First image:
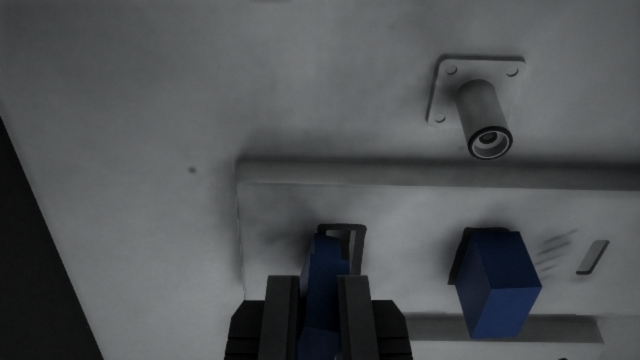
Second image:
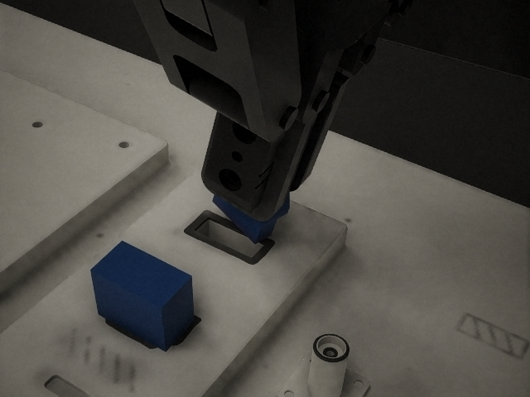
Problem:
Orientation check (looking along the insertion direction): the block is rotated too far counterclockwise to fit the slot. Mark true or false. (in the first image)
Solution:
False
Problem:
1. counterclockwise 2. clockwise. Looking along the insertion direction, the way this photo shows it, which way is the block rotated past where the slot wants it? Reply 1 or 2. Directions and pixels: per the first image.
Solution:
2
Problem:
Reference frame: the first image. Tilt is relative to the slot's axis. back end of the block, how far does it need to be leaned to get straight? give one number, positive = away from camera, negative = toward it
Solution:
+13°
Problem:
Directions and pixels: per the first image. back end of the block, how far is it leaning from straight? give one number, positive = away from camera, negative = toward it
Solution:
-13°
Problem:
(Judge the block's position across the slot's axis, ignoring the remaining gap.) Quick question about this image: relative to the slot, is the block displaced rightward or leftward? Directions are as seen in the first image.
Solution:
It's displaced leftward.
